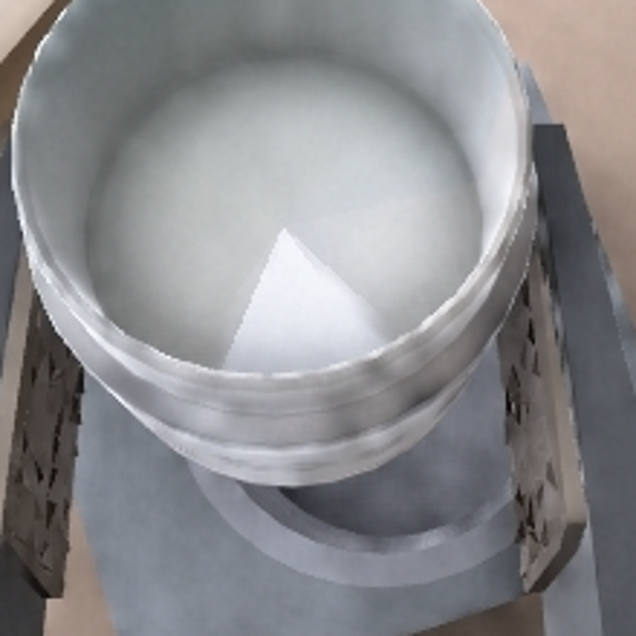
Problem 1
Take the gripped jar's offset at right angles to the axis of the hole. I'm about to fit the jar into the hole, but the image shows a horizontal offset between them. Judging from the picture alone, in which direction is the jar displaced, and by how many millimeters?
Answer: Left, 10.5 mm.
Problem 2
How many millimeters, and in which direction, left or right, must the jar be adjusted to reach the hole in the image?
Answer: 10.5 mm, right
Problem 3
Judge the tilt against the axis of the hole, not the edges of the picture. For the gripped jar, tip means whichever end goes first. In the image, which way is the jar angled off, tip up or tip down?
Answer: Tip down
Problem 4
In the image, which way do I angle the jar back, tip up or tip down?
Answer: Tip up
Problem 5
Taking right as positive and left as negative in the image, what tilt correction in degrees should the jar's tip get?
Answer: 5°
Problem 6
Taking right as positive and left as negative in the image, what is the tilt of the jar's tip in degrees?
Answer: -5°
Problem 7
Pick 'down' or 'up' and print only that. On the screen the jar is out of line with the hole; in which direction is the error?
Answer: up
